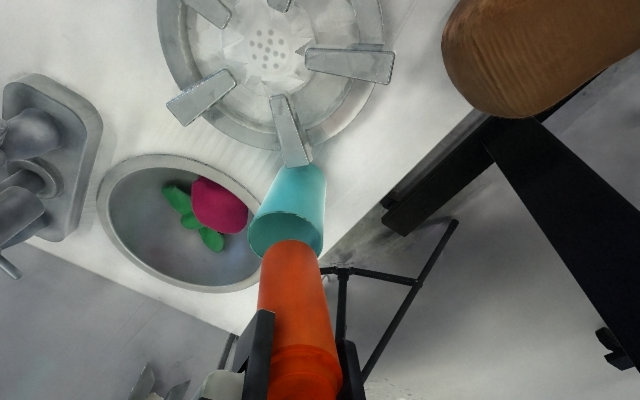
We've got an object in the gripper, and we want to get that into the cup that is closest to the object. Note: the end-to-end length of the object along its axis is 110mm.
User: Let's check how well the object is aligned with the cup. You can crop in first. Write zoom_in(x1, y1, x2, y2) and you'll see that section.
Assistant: zoom_in(140, 140, 400, 400)
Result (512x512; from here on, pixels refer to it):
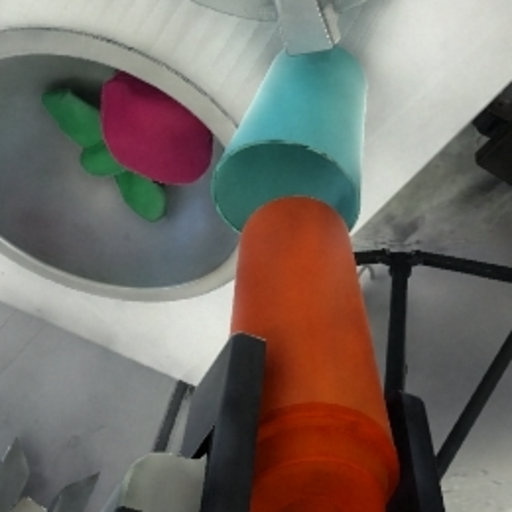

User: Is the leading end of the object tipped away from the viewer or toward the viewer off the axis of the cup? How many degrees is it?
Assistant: away, 18.2°

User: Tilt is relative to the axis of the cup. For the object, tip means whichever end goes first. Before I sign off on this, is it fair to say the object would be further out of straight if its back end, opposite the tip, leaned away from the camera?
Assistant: No

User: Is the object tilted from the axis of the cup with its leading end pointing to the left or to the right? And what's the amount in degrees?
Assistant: left, 8.4°

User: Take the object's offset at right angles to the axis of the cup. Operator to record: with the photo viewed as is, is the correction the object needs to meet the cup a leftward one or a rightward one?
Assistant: Leftward

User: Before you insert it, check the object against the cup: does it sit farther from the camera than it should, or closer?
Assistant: Farther

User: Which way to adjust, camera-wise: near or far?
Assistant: Near.
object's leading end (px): [295, 243]
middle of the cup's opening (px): [285, 200]
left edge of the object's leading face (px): [240, 234]
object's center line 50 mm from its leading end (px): [301, 356]
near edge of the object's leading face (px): [305, 194]
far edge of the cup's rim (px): [273, 247]
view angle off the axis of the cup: 45.0°
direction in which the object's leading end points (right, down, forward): [-0.11, -0.35, 0.93]
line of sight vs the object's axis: 31.5°
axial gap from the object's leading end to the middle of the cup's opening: 9.5 mm
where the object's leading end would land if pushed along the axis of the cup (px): [300, 221]
